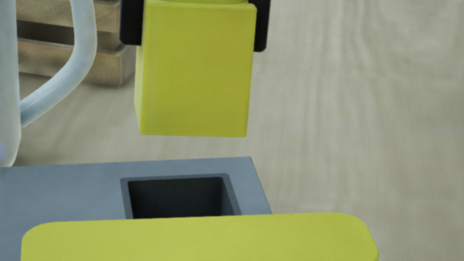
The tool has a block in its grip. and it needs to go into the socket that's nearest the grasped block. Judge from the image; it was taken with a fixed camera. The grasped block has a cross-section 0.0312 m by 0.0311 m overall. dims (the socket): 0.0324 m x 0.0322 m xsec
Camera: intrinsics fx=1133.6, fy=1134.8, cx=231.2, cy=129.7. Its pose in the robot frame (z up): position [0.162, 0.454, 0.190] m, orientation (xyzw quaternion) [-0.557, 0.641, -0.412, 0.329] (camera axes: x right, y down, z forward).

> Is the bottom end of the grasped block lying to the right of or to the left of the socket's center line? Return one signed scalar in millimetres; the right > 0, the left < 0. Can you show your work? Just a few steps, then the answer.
Bottom at (188,119), socket at (180,202)
Gap along the axis ≈ 36.1 mm
Pushed straight in, it lands at (186,222)
Its miss has a component of 5.5 px to the right
Scale that way ≈ 3.13 px/mm
Offset = 5.5 / 3.13 = 1.8 mm
Answer: 1.8
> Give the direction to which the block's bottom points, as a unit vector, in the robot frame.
[-0.13, 0.06, -0.99]
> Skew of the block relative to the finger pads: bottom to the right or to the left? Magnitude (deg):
0°
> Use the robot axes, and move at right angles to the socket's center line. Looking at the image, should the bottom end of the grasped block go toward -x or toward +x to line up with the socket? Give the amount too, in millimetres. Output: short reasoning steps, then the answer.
Move to the right ≈ -1.7 mm, along [-0.14, -0.99, 0.00]
Move further from the camera ≈ 12.1 mm, along [0.99, -0.14, 0.00]
x: -1.7 × -0.14 + 12.1 × 0.99 = 12.2 mm
Answer: 12.2 mm +x
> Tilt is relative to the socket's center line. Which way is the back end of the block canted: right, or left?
It's canted right.
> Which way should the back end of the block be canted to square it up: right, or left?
It should be canted left.
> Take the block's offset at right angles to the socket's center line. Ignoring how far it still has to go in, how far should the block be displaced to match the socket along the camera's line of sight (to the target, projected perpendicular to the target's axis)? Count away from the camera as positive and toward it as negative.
+12.1 mm
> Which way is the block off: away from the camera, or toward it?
toward
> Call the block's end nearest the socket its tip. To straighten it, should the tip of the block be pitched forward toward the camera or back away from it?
The tip should be pitched back away from the camera.
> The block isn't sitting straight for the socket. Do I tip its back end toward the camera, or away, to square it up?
Toward
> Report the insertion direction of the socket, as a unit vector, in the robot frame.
[0.00, 0.00, -1.00]
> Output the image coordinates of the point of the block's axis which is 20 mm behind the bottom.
(192,54)
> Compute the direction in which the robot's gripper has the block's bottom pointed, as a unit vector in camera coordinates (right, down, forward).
[-0.08, 0.95, 0.32]
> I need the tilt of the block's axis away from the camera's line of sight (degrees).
72
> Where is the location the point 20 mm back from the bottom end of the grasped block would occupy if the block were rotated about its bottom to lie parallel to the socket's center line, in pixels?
(189,57)
